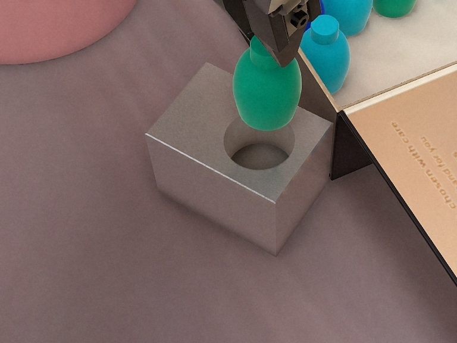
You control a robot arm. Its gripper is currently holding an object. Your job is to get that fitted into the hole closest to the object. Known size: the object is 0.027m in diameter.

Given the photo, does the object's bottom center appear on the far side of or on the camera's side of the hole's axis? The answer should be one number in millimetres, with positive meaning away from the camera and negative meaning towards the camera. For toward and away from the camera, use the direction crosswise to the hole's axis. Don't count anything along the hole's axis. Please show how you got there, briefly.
Bottom at (266, 109), hole at (259, 139)
Gap along the axis ≈ 18.7 mm
Pushed straight in, it lands at (267, 135)
Its miss has a component of 4.0 px away from the camera
Scale that way ≈ 1.92 px/mm
Offset = 4.0 / 1.92 = 2.1 mm
Answer: 2.1

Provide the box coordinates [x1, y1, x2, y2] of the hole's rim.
[223, 111, 294, 169]

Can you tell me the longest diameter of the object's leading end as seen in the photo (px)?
57

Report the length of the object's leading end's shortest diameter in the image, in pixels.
46

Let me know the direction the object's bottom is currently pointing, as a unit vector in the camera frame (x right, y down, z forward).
[0.03, 0.53, 0.85]

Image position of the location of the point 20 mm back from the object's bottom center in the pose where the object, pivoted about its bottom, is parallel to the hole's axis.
(265, 78)

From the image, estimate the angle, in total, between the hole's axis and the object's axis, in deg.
1

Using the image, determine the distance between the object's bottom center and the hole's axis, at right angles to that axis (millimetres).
4.1
